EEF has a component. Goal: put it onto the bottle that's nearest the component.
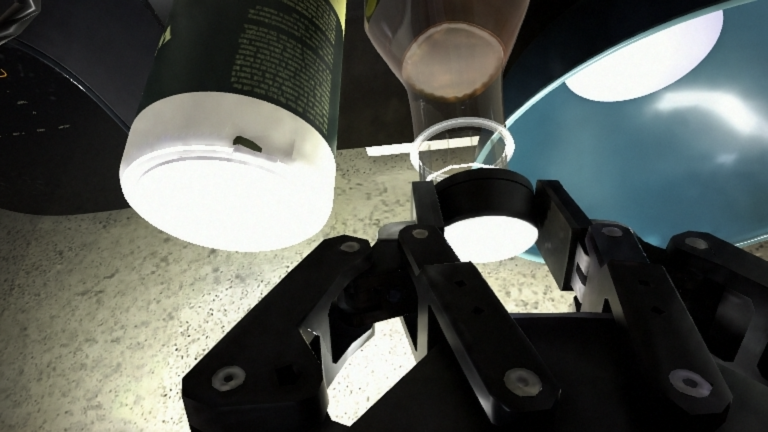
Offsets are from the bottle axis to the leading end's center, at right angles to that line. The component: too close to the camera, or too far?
Too far
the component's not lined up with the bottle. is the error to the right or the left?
to the right
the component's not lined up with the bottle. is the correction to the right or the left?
to the left
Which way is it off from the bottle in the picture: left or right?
Right
